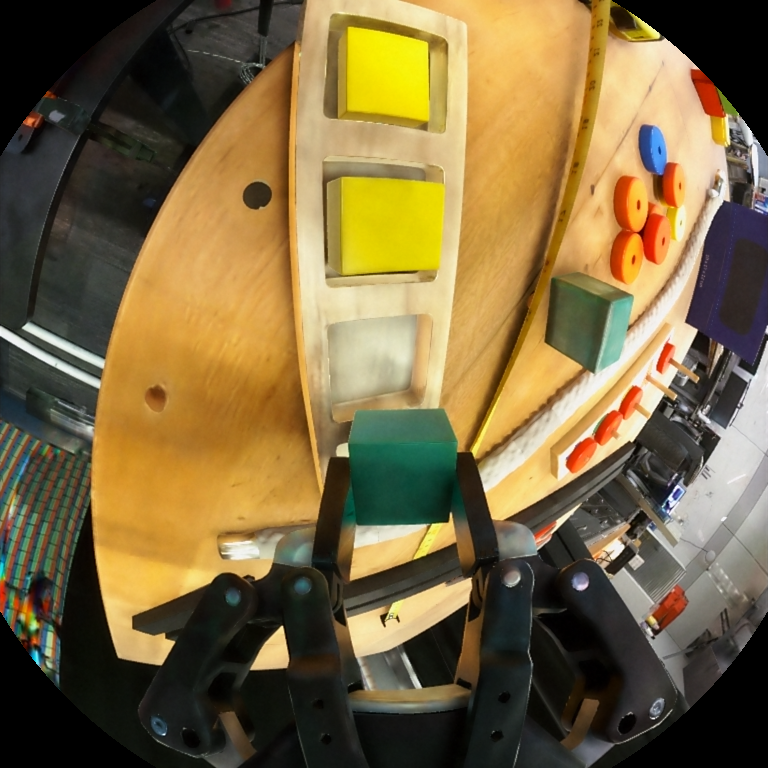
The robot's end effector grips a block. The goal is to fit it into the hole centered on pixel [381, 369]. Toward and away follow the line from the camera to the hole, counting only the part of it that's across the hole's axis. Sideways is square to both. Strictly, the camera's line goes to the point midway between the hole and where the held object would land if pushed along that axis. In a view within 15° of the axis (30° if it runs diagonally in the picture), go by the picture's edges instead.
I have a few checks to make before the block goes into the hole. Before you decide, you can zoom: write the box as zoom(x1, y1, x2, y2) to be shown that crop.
zoom(200, 200, 520, 520)
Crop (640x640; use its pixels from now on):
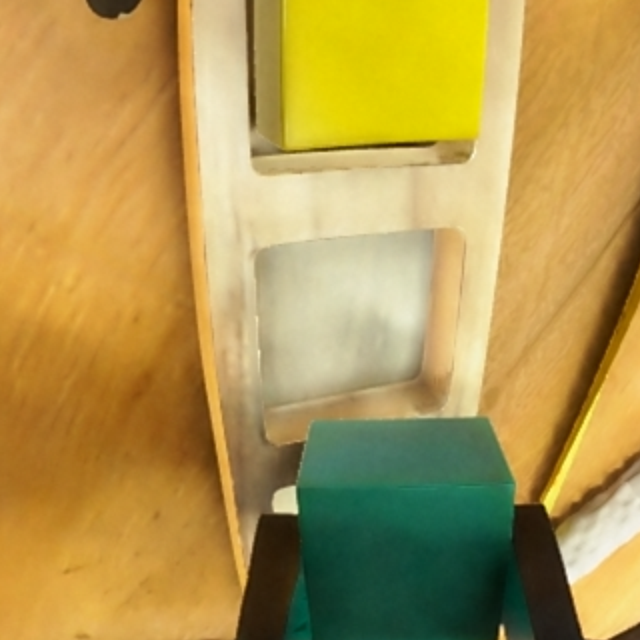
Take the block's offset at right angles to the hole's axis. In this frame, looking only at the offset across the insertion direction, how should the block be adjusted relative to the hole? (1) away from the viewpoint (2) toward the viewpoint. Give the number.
2
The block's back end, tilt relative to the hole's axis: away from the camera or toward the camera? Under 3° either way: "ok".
Toward
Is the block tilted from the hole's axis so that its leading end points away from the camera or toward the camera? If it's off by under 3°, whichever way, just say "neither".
Away
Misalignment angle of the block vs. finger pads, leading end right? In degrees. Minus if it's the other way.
-1
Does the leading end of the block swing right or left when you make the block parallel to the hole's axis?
Left
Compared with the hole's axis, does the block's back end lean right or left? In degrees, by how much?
Left, 13°
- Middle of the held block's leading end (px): (401, 498)
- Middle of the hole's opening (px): (363, 339)
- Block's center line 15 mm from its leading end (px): (404, 545)
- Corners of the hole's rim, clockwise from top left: (252, 247), (468, 225), (446, 409), (265, 448)
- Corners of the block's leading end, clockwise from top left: (310, 418), (490, 414), (480, 566), (322, 570)
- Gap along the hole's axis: 14 mm
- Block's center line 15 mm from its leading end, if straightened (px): (436, 554)
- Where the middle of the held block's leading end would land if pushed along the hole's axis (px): (373, 454)
